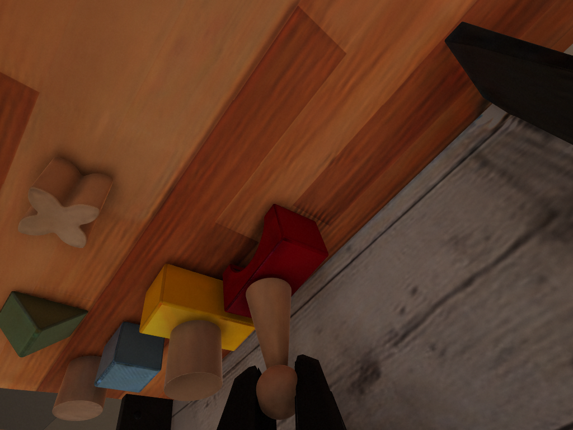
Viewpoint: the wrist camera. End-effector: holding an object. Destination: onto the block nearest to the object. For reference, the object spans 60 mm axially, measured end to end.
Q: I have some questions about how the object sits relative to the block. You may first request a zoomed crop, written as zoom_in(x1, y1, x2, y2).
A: zoom_in(120, 130, 420, 430)
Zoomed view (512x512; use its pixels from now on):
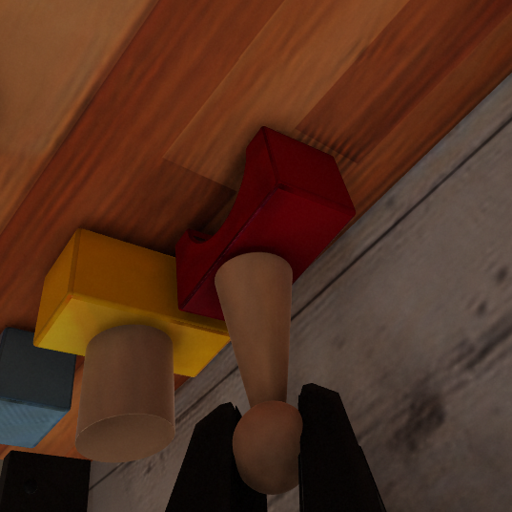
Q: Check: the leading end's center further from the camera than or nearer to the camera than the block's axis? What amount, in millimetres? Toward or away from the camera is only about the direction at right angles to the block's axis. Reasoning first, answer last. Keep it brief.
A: Leading end at (253, 276), block at (264, 265)
Gap along the axis ≈ 2.3 mm
Pushed straight on, it lands at (252, 271)
Its miss has a component of 3.3 px further from the camera
Scale that way ≈ 2.06 px/mm
Offset = 3.3 / 2.06 = 1.6 mm
Answer: 1.6 mm further
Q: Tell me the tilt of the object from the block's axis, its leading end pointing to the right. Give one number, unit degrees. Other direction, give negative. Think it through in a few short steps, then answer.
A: Leading end at (253, 276)
50 mm back along its center line: (273, 444)
If it were straight, that would be at (284, 440)
The difference has a component of 11.8 px to the left
At about 4.16 px/mm, that's 11.8 / 4.16 = 2.8 mm
Its tail end leans asin(2.8 / 50) = 3° that way, so its leading end points to the right
Answer: 3
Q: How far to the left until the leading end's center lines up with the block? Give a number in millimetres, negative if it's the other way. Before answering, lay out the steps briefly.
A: Leading end at (253, 276), block at (264, 265)
Gap along the axis ≈ 2.3 mm
Pushed straight on, it lands at (252, 271)
Its miss has a component of 13.0 px to the left
Scale that way ≈ 3.19 px/mm
Offset = 13.0 / 3.19 = 4.1 mm
Answer: -4.1
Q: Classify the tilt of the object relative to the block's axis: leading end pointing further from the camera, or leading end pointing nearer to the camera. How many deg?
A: 1° nearer
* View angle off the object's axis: 53°
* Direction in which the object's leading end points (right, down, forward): [-0.14, -0.63, 0.76]
